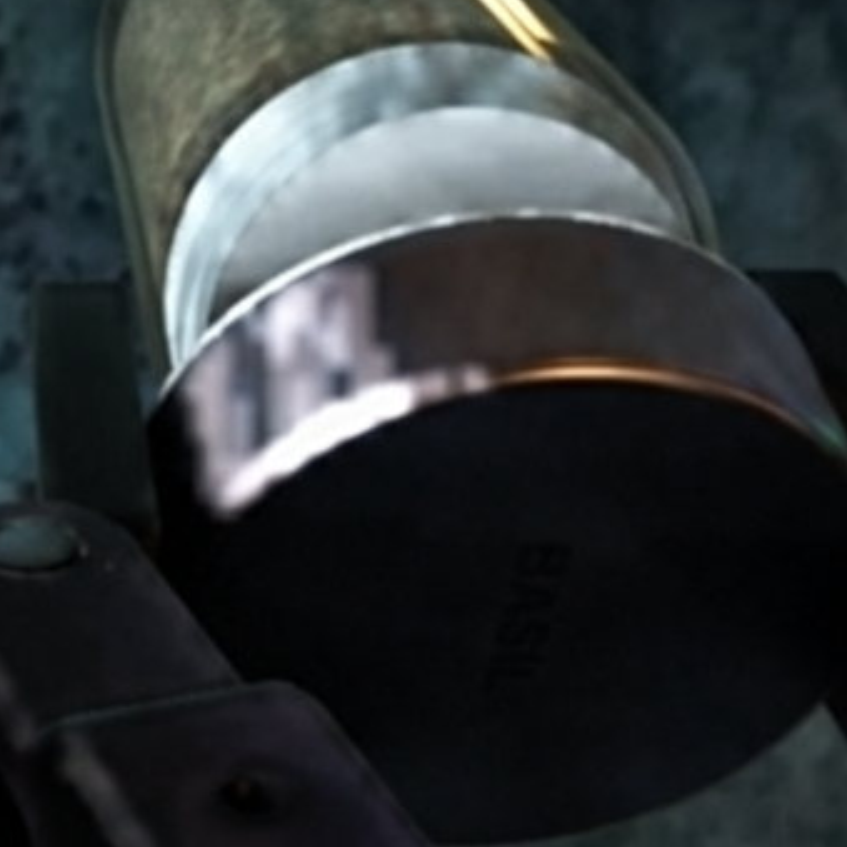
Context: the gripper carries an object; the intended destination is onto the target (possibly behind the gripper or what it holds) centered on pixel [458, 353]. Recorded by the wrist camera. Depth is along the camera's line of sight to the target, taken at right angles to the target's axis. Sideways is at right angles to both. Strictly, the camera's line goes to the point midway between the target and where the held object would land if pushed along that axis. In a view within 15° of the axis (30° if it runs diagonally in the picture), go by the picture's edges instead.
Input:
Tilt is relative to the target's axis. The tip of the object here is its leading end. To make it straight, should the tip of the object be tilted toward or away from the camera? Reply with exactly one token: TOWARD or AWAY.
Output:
AWAY
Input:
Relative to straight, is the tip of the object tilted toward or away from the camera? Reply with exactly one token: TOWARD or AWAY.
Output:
TOWARD
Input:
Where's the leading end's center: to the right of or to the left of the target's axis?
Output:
left
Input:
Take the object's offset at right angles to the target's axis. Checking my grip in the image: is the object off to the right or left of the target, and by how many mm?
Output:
Left, 2.8 mm
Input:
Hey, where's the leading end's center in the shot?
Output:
[467, 469]
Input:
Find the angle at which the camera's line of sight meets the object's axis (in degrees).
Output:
48
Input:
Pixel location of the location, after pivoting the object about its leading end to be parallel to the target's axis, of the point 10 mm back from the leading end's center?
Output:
[499, 540]
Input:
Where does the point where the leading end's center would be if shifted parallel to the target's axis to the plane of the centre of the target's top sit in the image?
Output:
[419, 364]
